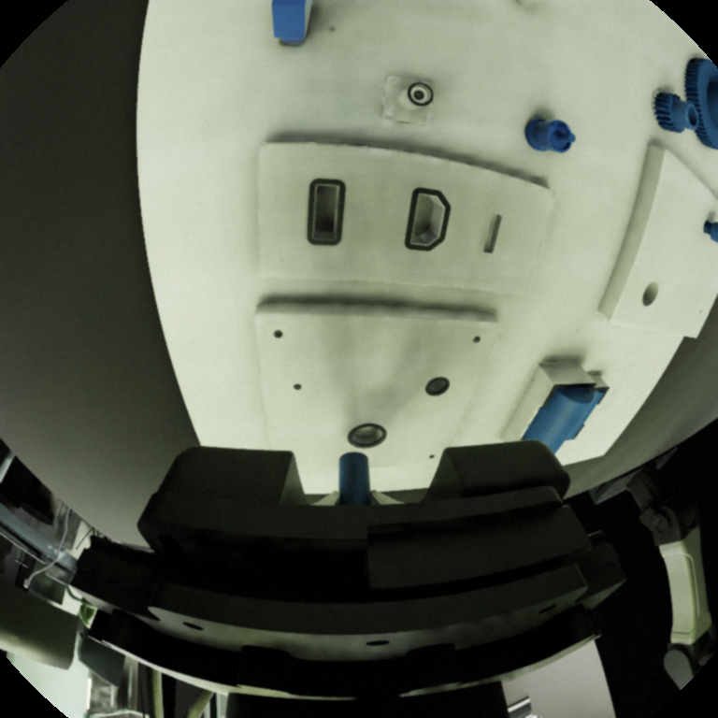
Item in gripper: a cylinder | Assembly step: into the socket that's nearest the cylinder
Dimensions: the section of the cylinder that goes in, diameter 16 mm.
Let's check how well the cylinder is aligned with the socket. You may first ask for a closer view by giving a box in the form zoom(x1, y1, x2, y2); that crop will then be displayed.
zoom(280, 390, 420, 530)
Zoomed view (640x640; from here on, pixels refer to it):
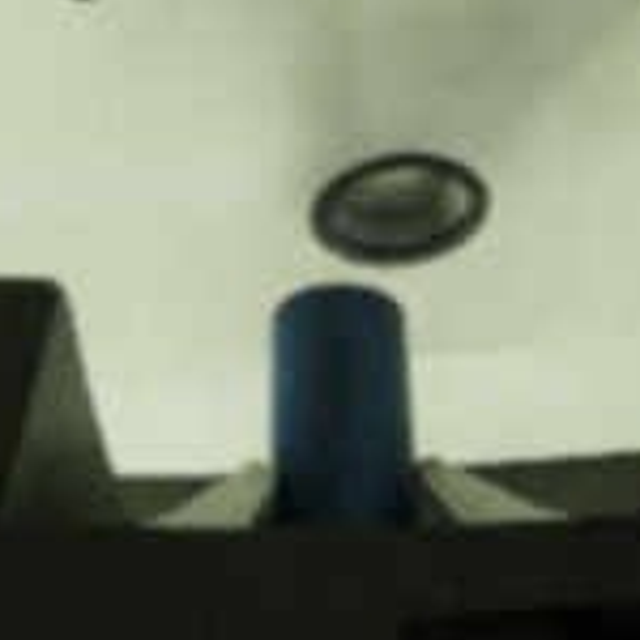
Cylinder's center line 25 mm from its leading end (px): (343, 505)
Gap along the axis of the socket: 13.7 mm
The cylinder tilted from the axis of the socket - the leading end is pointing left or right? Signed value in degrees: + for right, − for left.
+4
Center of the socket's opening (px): (400, 213)
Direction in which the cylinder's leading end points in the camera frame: [-0.03, -0.60, 0.80]
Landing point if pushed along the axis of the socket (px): (327, 229)
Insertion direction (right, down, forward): [-0.11, -0.60, 0.79]
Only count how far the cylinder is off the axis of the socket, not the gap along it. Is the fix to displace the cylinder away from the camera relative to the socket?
No
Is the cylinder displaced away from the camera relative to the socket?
Yes
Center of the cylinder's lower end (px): (338, 319)
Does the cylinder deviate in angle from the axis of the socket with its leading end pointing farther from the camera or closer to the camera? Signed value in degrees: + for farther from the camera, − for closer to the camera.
+1
